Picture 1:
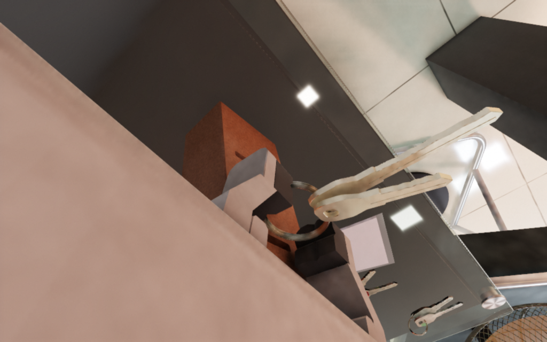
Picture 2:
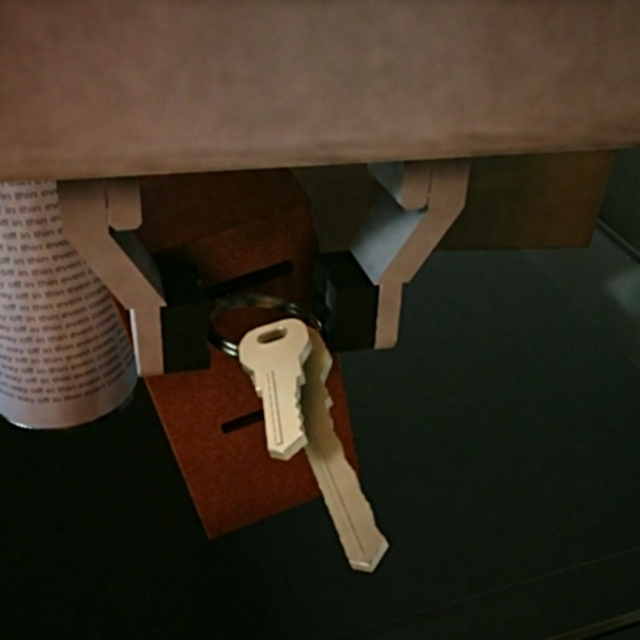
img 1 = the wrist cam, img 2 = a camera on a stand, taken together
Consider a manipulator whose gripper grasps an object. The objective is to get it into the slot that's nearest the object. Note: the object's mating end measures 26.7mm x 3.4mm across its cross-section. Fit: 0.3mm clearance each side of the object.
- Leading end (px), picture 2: (255, 298)
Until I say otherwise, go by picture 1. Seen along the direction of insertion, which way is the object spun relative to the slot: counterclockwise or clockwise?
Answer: It's spun clockwise.
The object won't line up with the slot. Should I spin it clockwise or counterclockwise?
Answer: Spin it 22° counterclockwise.
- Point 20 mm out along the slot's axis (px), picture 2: (262, 336)
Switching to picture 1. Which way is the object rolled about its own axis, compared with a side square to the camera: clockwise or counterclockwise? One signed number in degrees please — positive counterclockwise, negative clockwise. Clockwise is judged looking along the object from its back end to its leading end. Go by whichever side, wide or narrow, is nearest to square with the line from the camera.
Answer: 32
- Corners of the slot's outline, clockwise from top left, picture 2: (177, 297), (291, 258), (294, 272), (181, 311)
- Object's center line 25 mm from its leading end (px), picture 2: (274, 358)
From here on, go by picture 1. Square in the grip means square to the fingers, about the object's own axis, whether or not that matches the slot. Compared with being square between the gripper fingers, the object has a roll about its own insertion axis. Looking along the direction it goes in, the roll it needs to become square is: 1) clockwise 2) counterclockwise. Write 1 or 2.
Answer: 2
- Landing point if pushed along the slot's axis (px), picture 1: (262, 228)
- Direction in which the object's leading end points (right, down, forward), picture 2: [-0.22, -0.51, 0.83]
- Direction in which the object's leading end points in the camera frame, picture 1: [-0.82, 0.43, 0.39]
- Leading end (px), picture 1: (266, 225)
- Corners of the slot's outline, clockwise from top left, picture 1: (243, 221), (289, 244), (291, 252), (244, 230)
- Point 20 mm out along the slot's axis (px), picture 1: (308, 211)
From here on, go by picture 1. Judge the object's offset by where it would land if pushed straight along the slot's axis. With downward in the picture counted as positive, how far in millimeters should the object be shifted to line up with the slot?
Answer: +5 mm
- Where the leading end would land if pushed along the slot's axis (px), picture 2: (252, 292)
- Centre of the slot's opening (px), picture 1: (268, 238)
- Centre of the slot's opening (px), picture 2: (237, 284)
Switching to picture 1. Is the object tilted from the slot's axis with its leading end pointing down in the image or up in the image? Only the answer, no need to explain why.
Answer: Up
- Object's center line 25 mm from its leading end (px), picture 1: (322, 200)
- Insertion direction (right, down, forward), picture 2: [-0.34, -0.58, 0.74]
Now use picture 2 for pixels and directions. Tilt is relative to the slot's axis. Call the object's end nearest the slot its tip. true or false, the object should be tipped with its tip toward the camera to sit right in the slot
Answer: true
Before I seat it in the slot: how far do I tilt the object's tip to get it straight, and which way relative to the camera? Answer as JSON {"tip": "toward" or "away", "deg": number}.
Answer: {"tip": "toward", "deg": 8}
